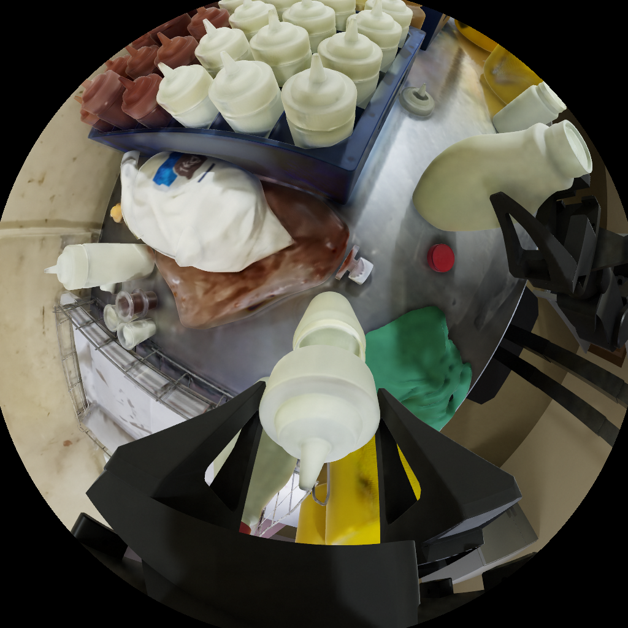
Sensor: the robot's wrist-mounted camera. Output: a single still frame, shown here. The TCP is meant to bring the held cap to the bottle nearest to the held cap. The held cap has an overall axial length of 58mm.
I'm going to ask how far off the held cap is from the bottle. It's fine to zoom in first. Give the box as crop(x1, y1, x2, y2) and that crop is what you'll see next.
crop(160, 270, 440, 550)
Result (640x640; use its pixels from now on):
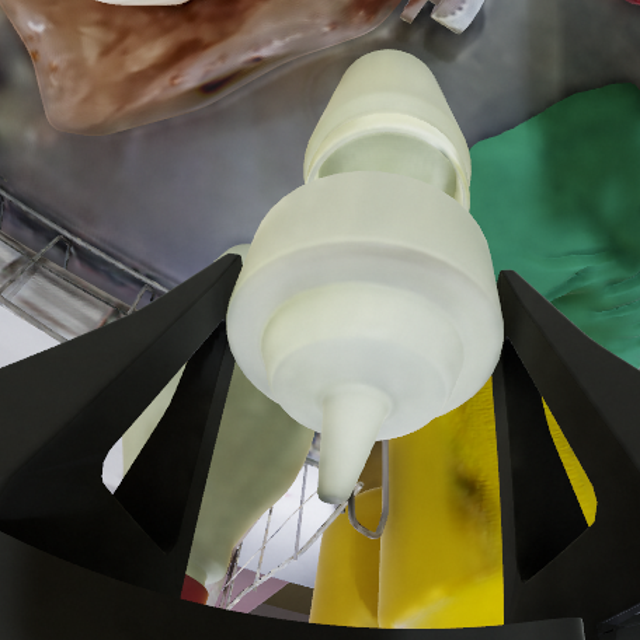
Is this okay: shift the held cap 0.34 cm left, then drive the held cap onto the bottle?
No. That move goes the wrong way. Swing the held cap's back end 6.7° to the near side, pivoting on its leading end. Move the held cap 0.34 cm right. Then slide it straight on.
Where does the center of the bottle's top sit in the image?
[386, 207]
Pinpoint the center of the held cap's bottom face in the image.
[369, 277]
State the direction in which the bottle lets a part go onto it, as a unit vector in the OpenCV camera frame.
[0.07, -0.21, 0.97]
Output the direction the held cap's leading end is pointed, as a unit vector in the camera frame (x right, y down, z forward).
[0.08, -0.33, 0.94]
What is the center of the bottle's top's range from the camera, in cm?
15.3 cm
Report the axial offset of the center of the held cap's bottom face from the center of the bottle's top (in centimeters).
3.98
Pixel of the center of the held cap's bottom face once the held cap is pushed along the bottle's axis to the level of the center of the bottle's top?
[375, 205]
